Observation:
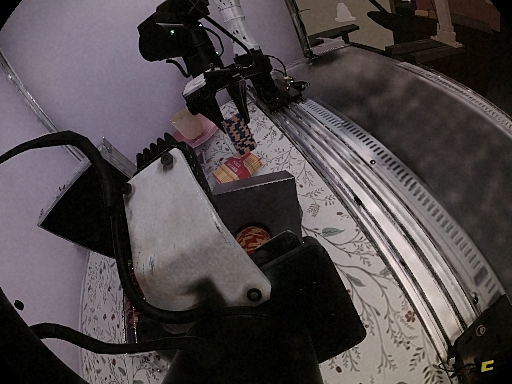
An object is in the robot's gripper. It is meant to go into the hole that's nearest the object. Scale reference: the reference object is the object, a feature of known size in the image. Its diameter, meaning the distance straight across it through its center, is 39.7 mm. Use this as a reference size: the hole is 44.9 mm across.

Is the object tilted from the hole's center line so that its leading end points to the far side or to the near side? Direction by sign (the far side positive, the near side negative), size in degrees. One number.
5
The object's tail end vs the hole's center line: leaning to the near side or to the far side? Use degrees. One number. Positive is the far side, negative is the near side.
-5
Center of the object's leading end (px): [253, 243]
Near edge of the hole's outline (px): [250, 222]
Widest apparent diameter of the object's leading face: 36 px
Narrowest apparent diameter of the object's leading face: 32 px
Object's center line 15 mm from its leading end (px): [253, 249]
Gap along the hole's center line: 7.4 mm
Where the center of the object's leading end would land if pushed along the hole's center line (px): [252, 240]
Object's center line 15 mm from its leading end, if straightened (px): [254, 250]
